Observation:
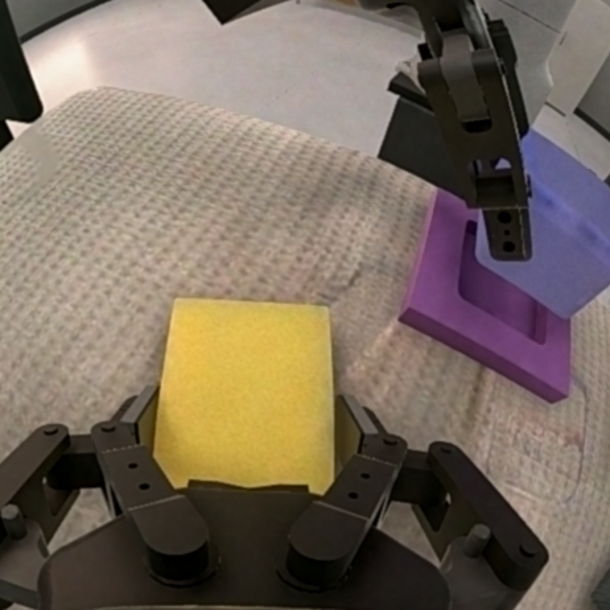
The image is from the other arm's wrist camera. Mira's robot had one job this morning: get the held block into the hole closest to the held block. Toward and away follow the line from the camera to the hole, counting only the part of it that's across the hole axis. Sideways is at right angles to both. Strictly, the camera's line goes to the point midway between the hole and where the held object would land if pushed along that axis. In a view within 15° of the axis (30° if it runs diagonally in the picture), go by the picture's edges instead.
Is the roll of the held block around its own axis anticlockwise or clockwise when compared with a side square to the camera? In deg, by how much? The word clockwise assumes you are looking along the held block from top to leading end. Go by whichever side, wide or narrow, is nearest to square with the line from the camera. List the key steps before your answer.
Across its leading end, its midline runs from [477, 220] to [565, 279]
Square to the camera, that would run from [484, 208] to [562, 295]
So it's rolled about 26° anticlockwise
=> 26° anticlockwise
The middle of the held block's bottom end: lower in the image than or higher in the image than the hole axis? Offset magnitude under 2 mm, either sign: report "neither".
higher
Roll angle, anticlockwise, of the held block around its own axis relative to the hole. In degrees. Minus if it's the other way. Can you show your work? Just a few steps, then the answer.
Across its leading end, its midline runs from [477, 220] to [565, 279]
Matched to the hole, that would run from [477, 221] to [565, 278]
So it's rolled about 2° clockwise
=> -2
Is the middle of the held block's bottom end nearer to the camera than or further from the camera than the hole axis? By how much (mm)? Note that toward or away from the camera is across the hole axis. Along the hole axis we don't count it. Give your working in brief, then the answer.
Leading end at [524, 250], hole at [507, 277]
Gap along the axis ≈ 26.0 mm
Pushed straight in, it lands at [501, 273]
Its miss has a component of 2.1 px nearer to the camera
Scale that way ≈ 0.9 px/mm
Offset = 2.1 / 0.9 = 2.3 mm
=> 2.3 mm nearer
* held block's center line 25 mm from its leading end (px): [548, 224]
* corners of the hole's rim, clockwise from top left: [466, 215], [546, 264], [546, 349], [454, 294]
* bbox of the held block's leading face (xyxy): [471, 188, 566, 323]
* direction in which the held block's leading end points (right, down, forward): [-0.04, 0.39, 0.92]
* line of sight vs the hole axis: 53°
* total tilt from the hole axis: 1°
